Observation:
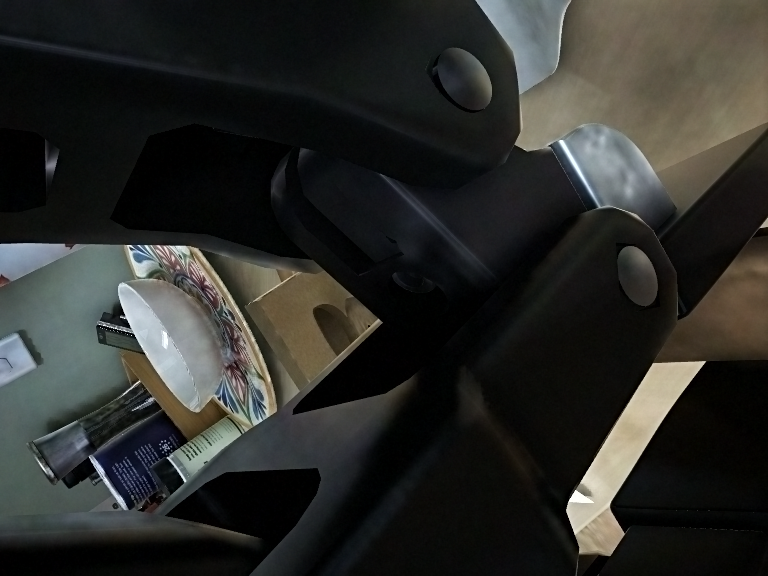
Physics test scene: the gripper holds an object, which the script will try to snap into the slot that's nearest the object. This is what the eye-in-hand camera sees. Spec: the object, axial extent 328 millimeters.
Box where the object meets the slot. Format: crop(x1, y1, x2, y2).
crop(260, 240, 410, 390)
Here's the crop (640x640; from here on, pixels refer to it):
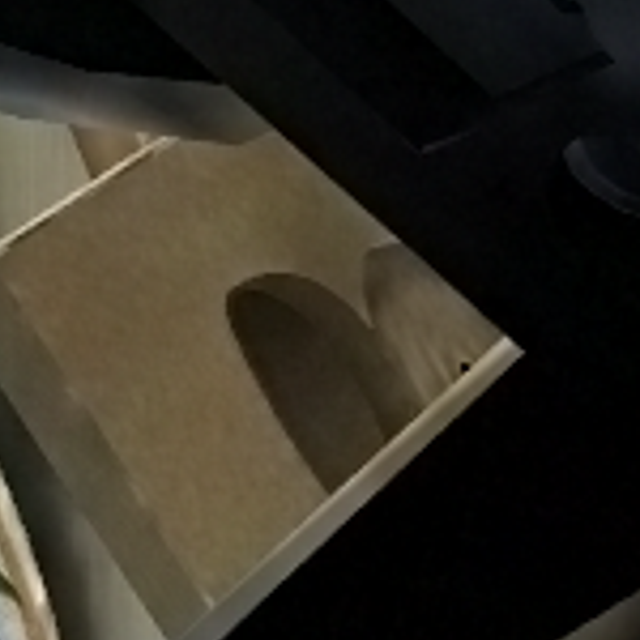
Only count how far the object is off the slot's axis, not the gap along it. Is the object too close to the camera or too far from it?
Too close
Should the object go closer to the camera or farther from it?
Farther
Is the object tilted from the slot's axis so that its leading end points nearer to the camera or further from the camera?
further
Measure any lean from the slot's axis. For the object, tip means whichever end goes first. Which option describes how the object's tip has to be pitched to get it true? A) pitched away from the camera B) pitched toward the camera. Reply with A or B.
B
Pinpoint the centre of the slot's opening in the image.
x=344, y=402
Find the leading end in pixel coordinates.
x=449, y=365
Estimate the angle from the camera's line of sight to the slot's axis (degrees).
27
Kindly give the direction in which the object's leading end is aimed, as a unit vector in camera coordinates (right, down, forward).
[-0.31, 0.08, 0.95]
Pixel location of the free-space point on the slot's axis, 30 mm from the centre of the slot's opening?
x=488, y=363
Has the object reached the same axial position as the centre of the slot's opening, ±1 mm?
no
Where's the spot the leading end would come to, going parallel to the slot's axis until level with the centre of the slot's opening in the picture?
x=329, y=397
